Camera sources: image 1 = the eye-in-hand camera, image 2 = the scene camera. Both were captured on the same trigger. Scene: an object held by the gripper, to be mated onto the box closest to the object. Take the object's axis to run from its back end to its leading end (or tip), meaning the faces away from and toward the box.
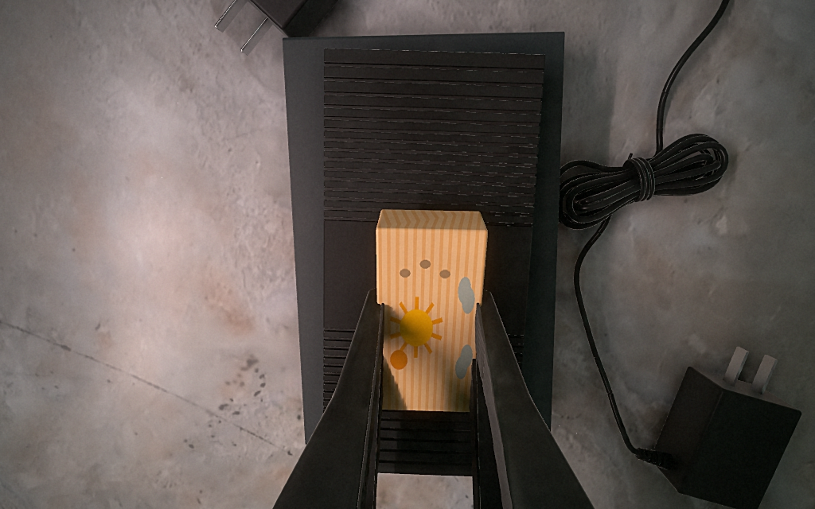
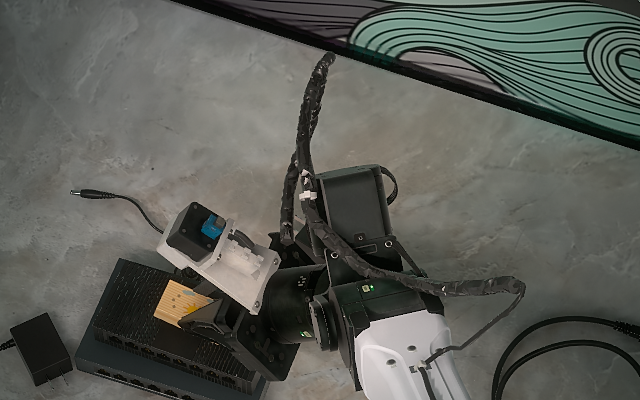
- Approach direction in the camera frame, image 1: [0.02, -0.16, 0.99]
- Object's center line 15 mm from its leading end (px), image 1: (428, 325)

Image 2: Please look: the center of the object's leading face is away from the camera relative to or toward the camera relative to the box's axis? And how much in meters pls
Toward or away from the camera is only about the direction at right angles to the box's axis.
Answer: Toward, 0.002 m

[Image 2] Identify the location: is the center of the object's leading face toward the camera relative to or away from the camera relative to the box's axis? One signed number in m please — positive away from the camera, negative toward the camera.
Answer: -0.002
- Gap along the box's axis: 0.008 m
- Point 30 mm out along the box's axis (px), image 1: (428, 303)
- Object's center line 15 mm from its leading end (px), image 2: (195, 309)

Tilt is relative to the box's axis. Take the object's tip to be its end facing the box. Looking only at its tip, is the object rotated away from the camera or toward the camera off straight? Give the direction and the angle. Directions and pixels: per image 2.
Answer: Away from the camera, 6.6°

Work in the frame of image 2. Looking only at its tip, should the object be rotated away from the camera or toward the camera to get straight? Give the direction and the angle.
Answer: Toward the camera, 6.6°
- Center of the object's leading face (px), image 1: (427, 299)

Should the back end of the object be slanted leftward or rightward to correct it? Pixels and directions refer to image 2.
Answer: It should be slanted leftward.

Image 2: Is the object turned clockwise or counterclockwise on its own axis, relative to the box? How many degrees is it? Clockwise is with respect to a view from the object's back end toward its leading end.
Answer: Counterclockwise, 0.8°

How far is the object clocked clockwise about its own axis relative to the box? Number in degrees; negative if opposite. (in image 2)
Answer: -0.8
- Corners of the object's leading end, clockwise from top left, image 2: (166, 287), (231, 316), (218, 345), (153, 316)
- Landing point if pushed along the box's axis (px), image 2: (193, 320)
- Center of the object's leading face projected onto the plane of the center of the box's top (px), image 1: (427, 293)
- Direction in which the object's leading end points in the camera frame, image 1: [0.03, -0.39, 0.92]
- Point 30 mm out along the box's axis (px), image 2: (185, 302)
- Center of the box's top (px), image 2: (187, 319)
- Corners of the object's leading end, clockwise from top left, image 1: (380, 208), (480, 210), (467, 377), (382, 375)
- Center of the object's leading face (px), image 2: (192, 316)
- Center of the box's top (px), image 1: (425, 278)

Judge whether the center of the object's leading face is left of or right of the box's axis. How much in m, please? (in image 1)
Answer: 0.000 m
